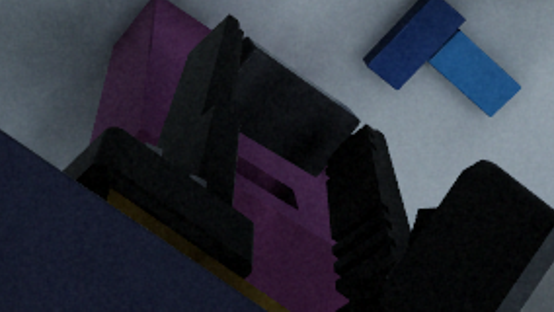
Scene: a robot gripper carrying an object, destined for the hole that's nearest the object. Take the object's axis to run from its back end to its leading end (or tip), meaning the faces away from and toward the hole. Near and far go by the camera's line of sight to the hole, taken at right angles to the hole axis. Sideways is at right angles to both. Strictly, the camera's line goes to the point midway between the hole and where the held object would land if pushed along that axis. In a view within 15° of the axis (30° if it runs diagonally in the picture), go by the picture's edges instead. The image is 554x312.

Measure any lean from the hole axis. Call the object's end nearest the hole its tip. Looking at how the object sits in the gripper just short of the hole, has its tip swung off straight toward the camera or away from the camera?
Its tip has swung 9° toward the camera.
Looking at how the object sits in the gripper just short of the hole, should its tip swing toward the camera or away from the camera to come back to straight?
Its tip should swing 9° away from the camera.
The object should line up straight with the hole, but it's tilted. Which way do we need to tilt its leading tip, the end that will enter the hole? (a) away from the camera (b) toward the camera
a
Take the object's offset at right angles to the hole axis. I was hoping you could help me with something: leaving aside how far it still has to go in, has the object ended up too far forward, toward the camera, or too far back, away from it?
forward
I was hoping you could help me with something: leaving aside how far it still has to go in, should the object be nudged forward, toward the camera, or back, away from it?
back
